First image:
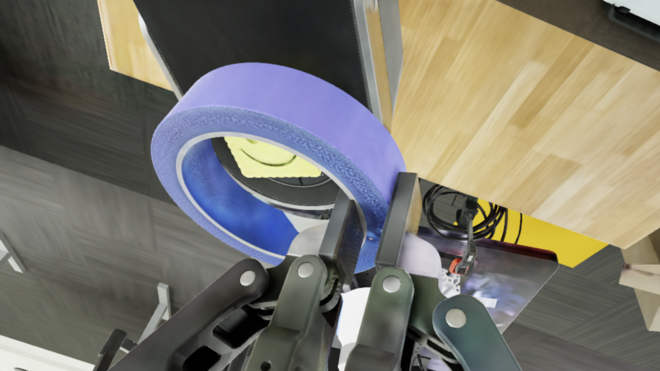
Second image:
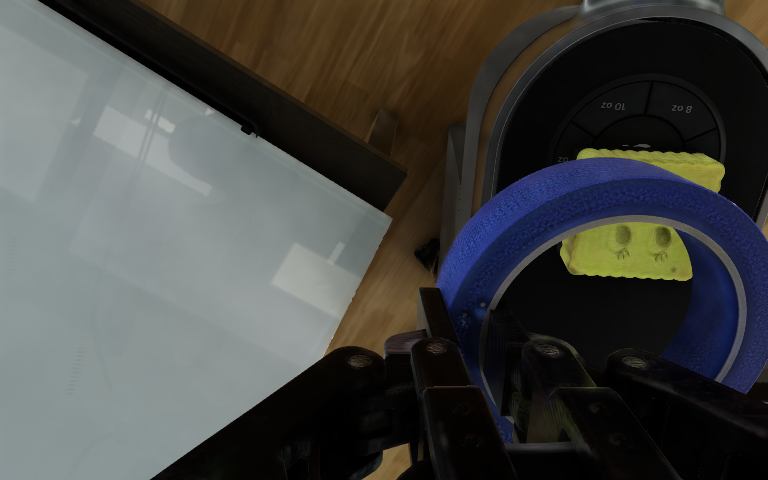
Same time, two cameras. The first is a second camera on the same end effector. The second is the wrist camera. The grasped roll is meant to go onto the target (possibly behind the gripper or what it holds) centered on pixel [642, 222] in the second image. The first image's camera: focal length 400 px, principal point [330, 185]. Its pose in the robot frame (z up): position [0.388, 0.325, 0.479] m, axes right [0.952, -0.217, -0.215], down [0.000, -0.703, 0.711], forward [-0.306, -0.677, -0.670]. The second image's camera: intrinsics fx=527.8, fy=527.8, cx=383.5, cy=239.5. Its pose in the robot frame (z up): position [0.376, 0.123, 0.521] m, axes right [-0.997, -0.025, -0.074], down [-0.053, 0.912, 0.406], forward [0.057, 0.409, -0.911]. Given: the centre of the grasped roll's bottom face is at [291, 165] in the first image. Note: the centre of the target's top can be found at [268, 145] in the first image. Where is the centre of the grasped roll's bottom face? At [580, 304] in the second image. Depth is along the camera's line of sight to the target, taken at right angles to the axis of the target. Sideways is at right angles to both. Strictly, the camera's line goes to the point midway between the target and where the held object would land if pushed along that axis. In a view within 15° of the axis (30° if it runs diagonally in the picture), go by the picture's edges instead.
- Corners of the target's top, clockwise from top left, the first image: [208, 110], [298, 104], [322, 178], [243, 178]
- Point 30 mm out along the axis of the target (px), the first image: [249, 184]
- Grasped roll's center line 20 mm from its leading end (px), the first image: [273, 200]
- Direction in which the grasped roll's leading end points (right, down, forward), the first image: [0.30, -0.74, 0.60]
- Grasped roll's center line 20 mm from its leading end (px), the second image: [605, 334]
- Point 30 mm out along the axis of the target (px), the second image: [675, 255]
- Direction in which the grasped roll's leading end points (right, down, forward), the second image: [-0.03, -0.36, 0.93]
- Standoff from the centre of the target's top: 36.1 mm
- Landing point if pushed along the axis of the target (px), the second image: [557, 258]
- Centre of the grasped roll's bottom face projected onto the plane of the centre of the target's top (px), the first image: [311, 116]

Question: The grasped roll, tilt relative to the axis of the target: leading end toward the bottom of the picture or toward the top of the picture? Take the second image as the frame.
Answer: Down

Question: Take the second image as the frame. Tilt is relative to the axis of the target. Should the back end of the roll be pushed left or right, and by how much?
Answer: Left, 6°

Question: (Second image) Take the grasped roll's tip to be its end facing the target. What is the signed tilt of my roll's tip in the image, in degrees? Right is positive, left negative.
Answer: -6°

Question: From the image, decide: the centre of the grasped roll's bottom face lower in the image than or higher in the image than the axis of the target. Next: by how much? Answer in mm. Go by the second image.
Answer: Lower, 16.7 mm

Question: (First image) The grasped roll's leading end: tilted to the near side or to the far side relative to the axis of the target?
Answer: Near side

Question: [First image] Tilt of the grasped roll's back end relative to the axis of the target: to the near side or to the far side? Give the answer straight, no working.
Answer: Far side
